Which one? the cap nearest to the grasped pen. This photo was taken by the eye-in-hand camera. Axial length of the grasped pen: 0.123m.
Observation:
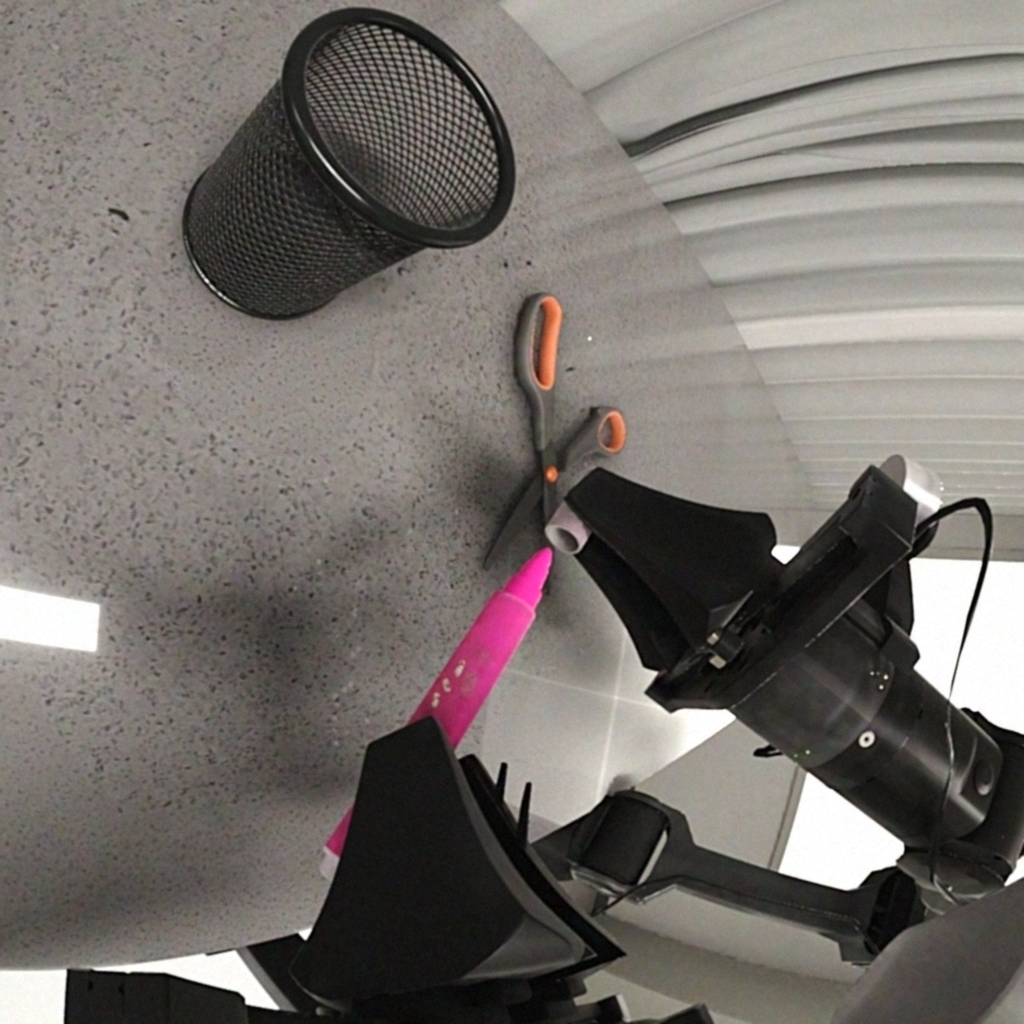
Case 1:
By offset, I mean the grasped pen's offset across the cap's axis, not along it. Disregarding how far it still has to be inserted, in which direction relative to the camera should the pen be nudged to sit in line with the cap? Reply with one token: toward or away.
away
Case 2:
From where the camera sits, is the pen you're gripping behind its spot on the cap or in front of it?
In front
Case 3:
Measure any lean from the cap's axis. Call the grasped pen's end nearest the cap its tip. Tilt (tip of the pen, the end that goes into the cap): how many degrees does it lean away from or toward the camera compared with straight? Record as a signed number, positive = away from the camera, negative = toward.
2°
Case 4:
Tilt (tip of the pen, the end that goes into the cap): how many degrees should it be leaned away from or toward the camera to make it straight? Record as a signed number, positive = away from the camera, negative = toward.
-2°
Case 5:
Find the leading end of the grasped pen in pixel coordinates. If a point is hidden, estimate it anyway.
(548, 549)
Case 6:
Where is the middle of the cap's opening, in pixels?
(563, 539)
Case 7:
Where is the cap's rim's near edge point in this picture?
(569, 531)
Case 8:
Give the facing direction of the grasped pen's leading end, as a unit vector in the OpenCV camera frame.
[0.47, -0.68, 0.57]
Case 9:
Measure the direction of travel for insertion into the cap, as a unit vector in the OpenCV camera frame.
[0.51, -0.67, 0.54]
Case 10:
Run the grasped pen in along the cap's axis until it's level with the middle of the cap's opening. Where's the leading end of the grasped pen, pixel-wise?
(562, 527)
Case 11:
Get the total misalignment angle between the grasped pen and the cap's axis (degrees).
3
